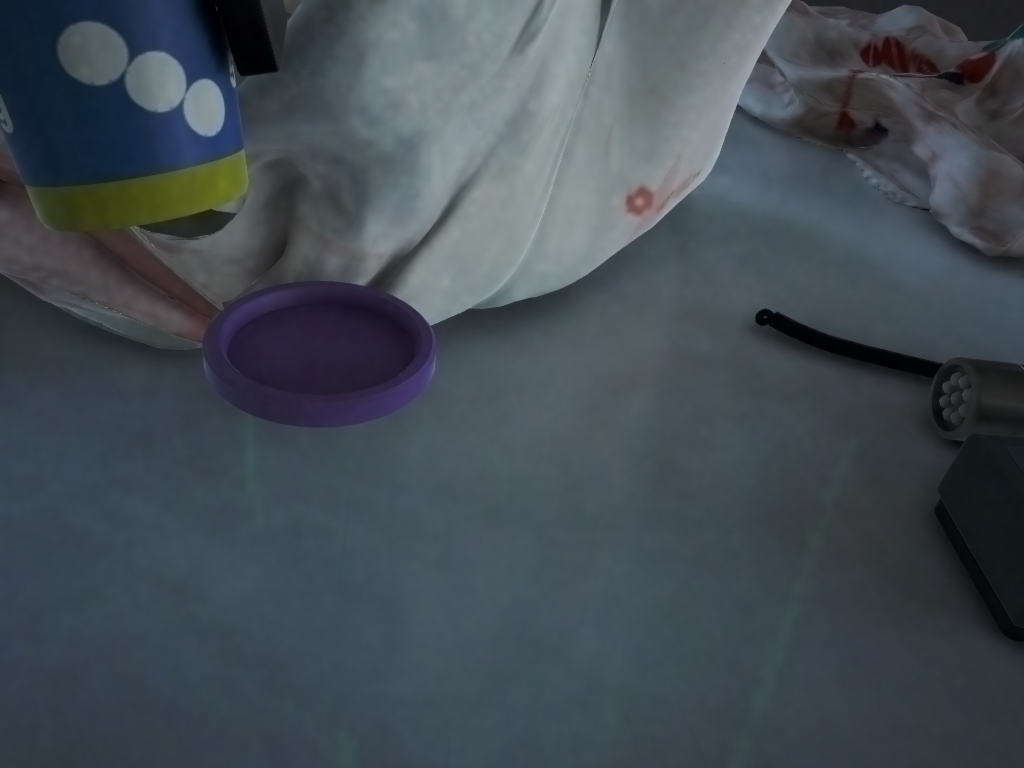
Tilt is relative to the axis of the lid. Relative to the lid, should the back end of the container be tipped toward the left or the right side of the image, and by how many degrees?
Toward the right side, 10 degrees

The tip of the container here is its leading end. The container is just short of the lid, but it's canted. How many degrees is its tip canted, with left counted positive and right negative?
-10°

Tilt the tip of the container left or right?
Left

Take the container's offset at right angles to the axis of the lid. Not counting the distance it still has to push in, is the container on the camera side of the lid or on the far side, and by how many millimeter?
On the camera side, 2 mm.

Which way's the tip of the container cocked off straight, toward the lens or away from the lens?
Toward

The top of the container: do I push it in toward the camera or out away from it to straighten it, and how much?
In toward the camera, 14 degrees

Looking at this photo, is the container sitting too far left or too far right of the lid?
It's sitting too far left.

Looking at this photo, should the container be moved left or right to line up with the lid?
It should be moved right.
